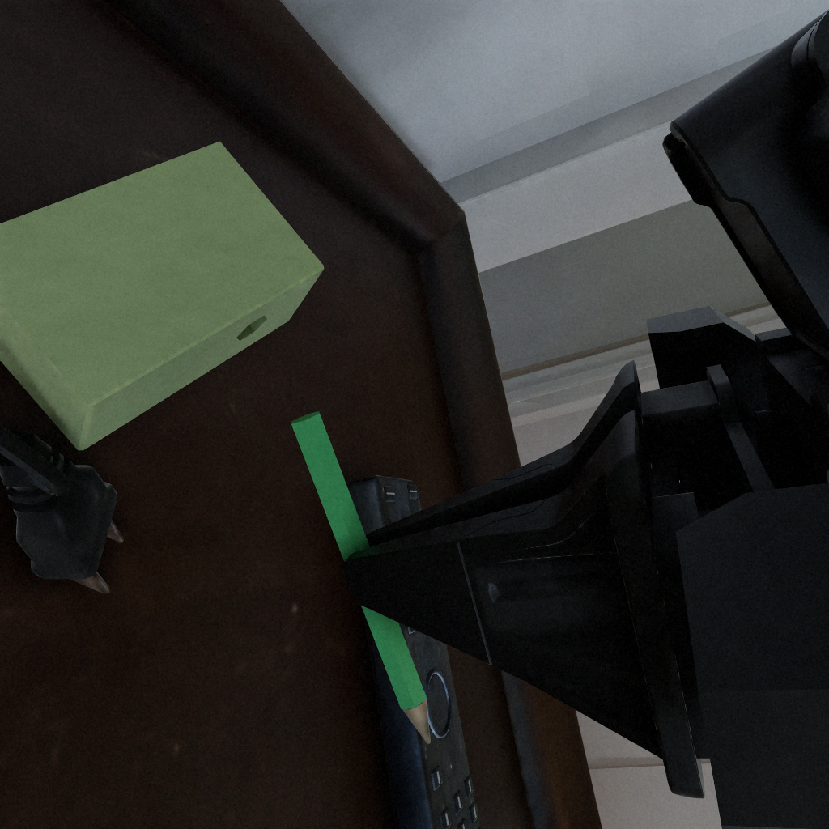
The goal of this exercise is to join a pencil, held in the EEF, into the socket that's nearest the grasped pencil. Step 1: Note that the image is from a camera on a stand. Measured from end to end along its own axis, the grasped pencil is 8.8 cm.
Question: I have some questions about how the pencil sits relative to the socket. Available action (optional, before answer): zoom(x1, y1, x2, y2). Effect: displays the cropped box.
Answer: zoom(150, 270, 450, 570)
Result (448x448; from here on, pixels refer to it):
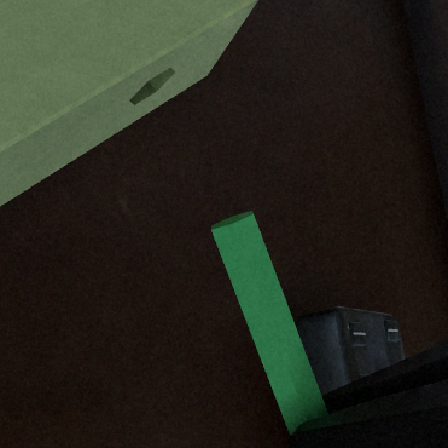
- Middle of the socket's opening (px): [152, 86]
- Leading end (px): [231, 219]
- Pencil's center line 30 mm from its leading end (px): [298, 395]
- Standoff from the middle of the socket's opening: 20.8 mm
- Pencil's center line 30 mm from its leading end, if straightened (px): [357, 368]
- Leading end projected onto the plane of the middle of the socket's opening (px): [143, 114]
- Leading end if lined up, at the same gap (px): [247, 199]
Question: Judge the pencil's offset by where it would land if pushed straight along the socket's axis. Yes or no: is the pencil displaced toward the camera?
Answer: No
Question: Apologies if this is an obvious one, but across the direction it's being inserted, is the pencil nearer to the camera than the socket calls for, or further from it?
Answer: further
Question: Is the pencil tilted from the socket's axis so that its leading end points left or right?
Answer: Right
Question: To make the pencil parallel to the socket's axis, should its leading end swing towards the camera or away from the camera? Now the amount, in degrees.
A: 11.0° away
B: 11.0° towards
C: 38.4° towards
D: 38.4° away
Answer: A
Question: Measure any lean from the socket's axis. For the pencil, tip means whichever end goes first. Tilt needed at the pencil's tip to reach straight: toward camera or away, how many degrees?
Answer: Away, 11.0°
